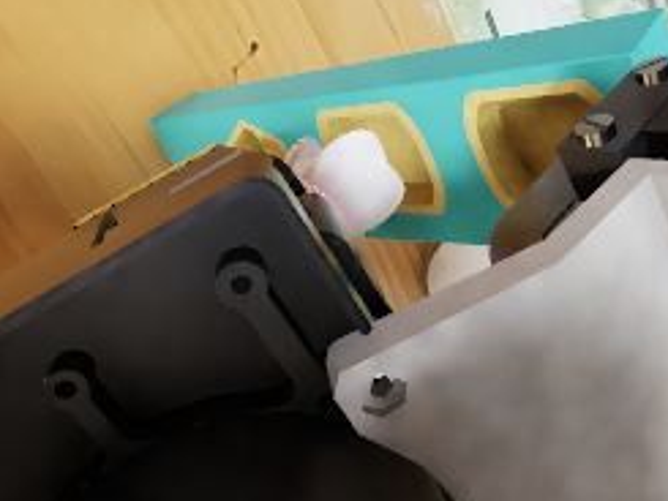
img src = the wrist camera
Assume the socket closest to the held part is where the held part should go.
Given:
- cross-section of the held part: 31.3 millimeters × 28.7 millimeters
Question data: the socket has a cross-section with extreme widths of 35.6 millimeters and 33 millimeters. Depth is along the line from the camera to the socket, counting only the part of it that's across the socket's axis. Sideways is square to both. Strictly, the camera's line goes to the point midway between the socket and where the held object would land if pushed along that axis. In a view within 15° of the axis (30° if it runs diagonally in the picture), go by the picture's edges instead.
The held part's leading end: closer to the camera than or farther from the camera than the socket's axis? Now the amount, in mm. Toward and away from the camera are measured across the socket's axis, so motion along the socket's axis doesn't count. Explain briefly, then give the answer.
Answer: Leading end at (358, 162), socket at (378, 161)
Gap along the axis ≈ 4.8 mm
Pushed straight in, it lands at (367, 154)
Its miss has a component of 3.4 px farther from the camera
Scale that way ≈ 2.01 px/mm
Offset = 3.4 / 2.01 = 1.7 mm
Final answer: farther, 1.7 mm
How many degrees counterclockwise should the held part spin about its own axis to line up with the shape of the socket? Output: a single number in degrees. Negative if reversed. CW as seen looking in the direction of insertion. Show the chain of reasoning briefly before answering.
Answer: Across its leading end, its midline runs from (339, 132) to (376, 192)
Matched to the socket, that would run from (341, 131) to (374, 192)
So it's rolled about 5° counterclockwise
Final answer: -5
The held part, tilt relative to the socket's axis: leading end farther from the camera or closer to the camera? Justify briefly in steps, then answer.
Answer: Leading end at (358, 162)
10 mm back along its center line: (337, 182)
If it were straight, that would be at (338, 181)
The difference has a component of 1.7 px farther from the camera
At about 1.94 px/mm, that's 1.7 / 1.94 = 0.9 mm
Its back end leans asin(0.9 / 10) = 5° that way, so its leading end points closer to the camera
Final answer: closer
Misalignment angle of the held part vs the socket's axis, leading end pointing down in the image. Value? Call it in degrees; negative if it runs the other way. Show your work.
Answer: Leading end at (358, 162)
10 mm back along its center line: (337, 182)
If it were straight, that would be at (338, 181)
The difference has a component of 0.5 px down in the image
At about 3.38 px/mm, that's 0.5 / 3.38 = 0.1 mm
Its back end leans asin(0.1 / 10) = 1° that way, so its leading end points up in the image
Final answer: -1
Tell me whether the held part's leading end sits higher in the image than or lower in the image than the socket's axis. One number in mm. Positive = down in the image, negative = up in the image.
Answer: -4.1
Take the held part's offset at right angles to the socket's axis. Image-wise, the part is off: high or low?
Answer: High
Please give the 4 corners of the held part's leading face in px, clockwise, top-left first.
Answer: (309, 136), (373, 126), (410, 190), (345, 193)
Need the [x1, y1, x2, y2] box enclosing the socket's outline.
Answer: [326, 112, 433, 205]
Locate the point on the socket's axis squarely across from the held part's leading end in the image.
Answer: (370, 170)
